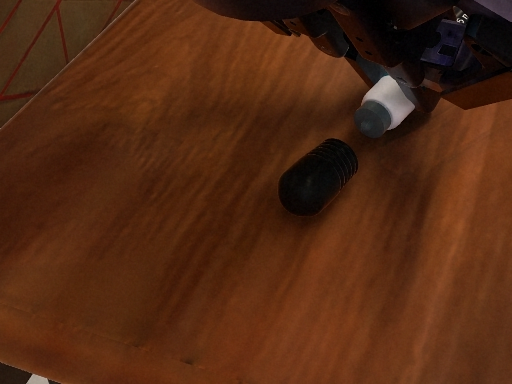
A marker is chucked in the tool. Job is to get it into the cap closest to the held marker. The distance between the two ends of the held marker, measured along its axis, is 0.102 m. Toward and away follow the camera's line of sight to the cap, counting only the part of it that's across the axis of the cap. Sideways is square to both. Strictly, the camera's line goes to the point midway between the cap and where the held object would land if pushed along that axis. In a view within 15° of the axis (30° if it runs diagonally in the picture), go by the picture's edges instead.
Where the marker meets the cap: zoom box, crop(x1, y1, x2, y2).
crop(280, 50, 420, 190)
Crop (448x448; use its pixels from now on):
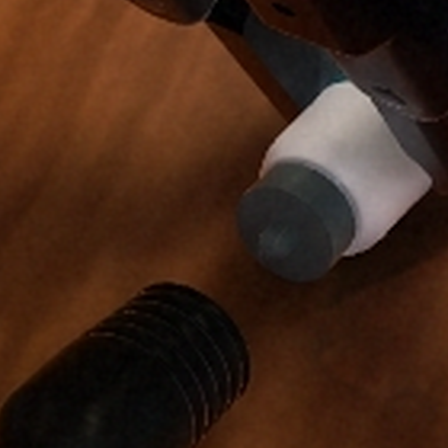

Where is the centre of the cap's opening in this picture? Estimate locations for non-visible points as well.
[188, 345]

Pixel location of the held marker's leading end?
[266, 253]

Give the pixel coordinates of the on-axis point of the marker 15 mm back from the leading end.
[336, 180]

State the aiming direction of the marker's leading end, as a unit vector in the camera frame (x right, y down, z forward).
[-0.61, 0.60, -0.53]

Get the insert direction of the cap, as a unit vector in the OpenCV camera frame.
[-0.60, 0.53, -0.60]

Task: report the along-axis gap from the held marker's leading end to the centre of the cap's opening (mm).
20.0 mm

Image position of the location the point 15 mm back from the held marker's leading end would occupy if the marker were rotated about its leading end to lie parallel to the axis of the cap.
[334, 190]

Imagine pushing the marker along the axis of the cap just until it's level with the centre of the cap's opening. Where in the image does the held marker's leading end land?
[168, 342]

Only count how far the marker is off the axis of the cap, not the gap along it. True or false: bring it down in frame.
True

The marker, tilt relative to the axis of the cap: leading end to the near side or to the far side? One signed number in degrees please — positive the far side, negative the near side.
5

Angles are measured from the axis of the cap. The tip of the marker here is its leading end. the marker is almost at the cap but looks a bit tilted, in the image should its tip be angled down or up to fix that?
its tip should be angled up.

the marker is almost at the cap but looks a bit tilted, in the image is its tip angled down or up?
its tip is angled down.

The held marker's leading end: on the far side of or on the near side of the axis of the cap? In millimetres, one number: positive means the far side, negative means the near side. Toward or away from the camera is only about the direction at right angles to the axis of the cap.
1.9

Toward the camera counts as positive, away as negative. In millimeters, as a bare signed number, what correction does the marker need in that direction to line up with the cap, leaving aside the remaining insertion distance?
1.9

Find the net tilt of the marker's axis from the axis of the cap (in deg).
6°
